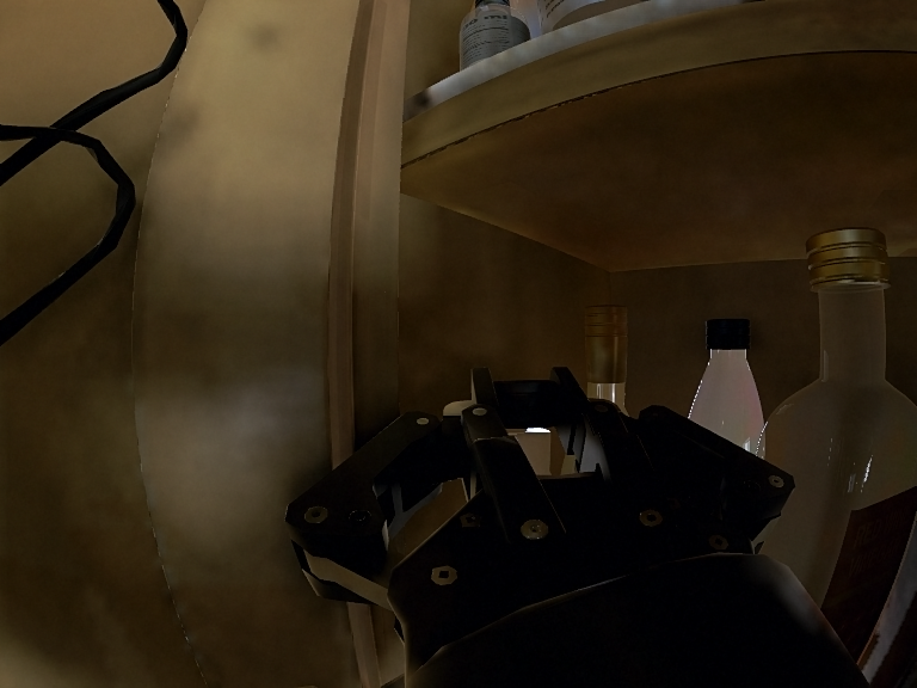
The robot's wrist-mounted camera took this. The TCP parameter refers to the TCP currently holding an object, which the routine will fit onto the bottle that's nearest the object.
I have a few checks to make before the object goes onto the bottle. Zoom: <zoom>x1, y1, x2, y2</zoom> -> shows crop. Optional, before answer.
<zoom>470, 360, 590, 480</zoom>
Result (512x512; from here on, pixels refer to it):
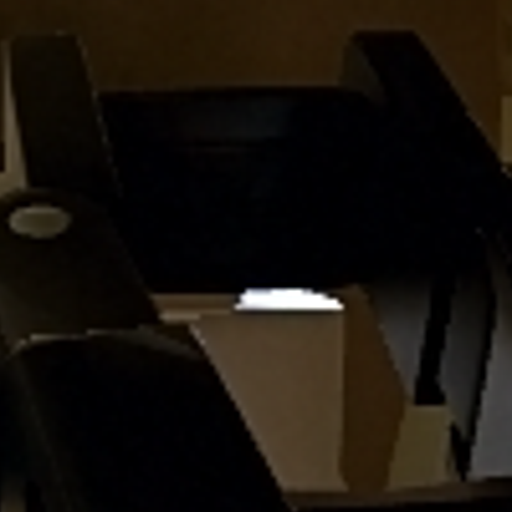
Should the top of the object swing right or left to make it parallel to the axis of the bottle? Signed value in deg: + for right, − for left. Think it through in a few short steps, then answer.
Bottom at [221, 284]
10 mm back along its center line: [220, 183]
If it were straight, that would be at [222, 184]
The difference has a component of 1.9 px left
At about 10.22 px/mm, that's 1.9 / 10.22 = 0.2 mm
Its top leans asin(0.2 / 10) = 1° that way, so its bottom points right
Final answer: 1
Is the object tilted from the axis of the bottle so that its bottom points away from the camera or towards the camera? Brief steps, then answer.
If it were straight, the object would be seen about 78° from end-on
It's seen about 86° from end-on
Its top leans 86 - 78 = 8° away from the camera, so its bottom points towards the camera
Final answer: towards
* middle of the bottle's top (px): [217, 310]
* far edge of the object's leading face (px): [221, 274]
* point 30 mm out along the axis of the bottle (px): [219, 8]
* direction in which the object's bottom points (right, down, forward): [0.00, 0.99, -0.14]
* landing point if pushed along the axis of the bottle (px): [221, 310]
